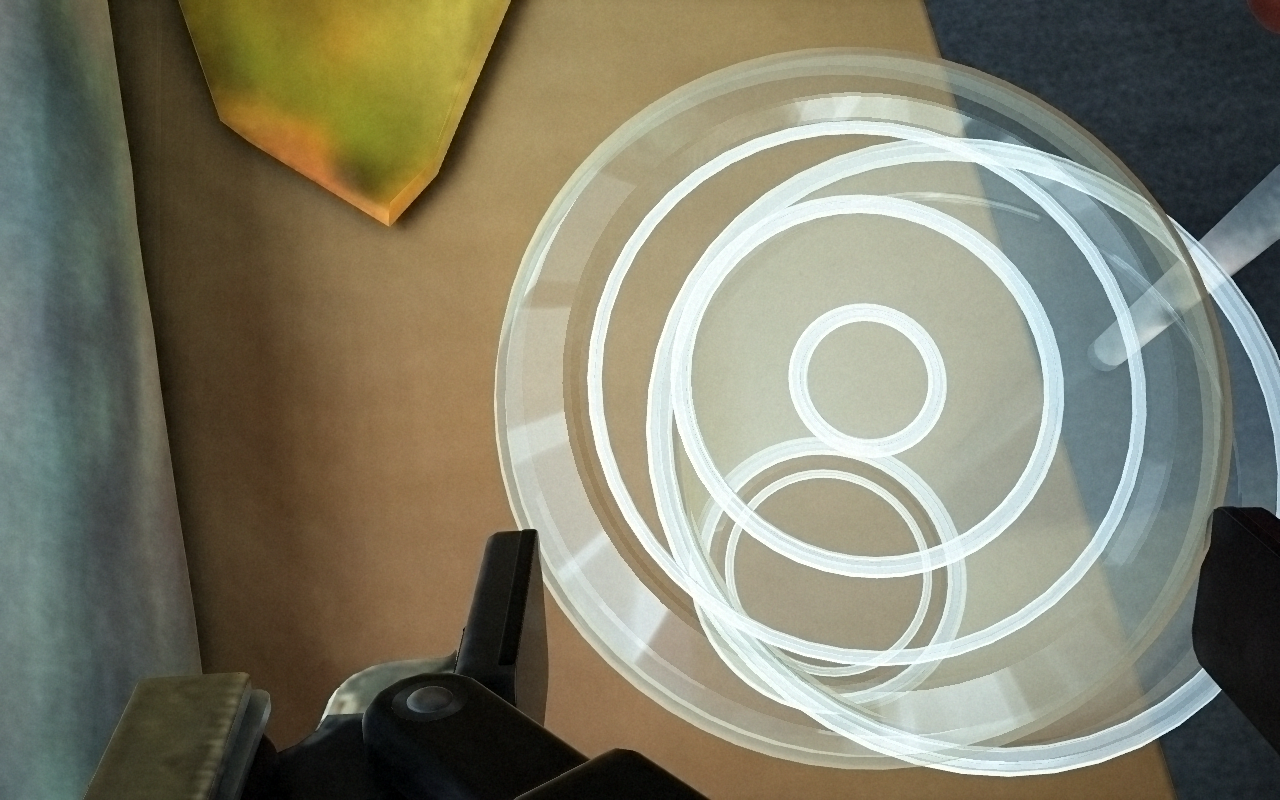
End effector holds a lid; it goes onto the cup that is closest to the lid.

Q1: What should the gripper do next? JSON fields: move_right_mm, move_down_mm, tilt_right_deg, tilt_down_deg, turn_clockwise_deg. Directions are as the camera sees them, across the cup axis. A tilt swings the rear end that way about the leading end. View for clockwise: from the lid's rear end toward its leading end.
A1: {"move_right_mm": 18.7, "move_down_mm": 2.8, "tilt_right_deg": 0, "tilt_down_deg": -4, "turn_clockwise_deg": 0}
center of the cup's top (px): [979, 429]
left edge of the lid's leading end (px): [494, 391]
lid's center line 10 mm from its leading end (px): [871, 375]
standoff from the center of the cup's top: 7.3 mm
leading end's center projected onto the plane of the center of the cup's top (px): [845, 409]
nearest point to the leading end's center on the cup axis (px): [995, 414]
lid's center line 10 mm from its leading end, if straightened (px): [871, 369]
